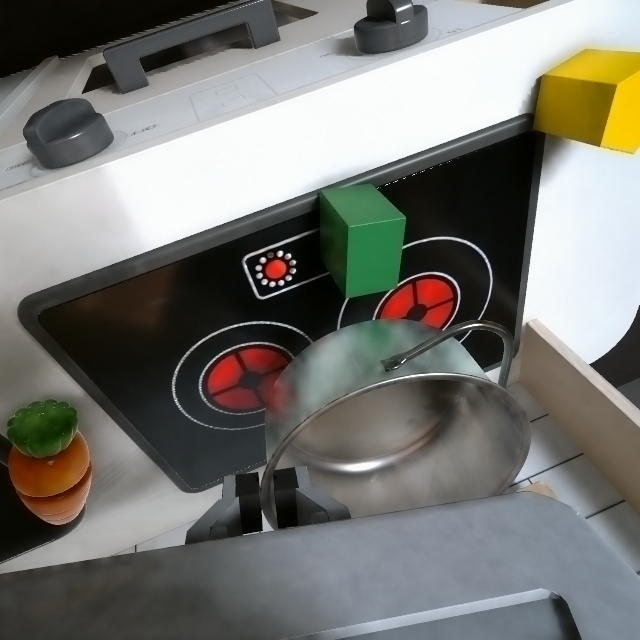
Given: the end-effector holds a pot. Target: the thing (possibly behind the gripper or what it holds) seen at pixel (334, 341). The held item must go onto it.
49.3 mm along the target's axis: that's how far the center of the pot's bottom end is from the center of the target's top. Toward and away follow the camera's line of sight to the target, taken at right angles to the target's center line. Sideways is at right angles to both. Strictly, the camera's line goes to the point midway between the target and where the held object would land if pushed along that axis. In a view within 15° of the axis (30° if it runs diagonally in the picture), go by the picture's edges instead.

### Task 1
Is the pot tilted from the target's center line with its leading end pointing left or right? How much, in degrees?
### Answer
Right, 5°

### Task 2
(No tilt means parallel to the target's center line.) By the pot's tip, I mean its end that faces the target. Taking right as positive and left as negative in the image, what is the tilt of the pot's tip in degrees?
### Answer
5°

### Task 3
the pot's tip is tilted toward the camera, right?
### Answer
no

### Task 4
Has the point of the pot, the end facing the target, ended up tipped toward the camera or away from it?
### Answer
Away from it

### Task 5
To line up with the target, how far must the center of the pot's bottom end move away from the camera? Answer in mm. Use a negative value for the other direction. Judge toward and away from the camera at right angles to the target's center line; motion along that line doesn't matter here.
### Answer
1.7

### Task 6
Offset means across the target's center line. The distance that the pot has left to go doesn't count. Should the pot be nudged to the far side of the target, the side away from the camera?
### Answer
Yes

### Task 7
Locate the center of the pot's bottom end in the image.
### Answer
(367,396)

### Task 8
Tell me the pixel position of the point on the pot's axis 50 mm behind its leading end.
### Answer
(398,476)

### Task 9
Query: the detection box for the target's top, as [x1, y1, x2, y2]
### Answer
[30, 127, 538, 491]

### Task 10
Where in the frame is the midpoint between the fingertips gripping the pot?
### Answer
(266,482)

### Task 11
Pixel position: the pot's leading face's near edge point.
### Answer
(335,331)

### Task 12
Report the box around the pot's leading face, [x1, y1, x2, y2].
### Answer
[276, 320, 455, 457]

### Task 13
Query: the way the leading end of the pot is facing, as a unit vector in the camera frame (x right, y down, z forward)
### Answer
[-0.18, -0.55, 0.81]
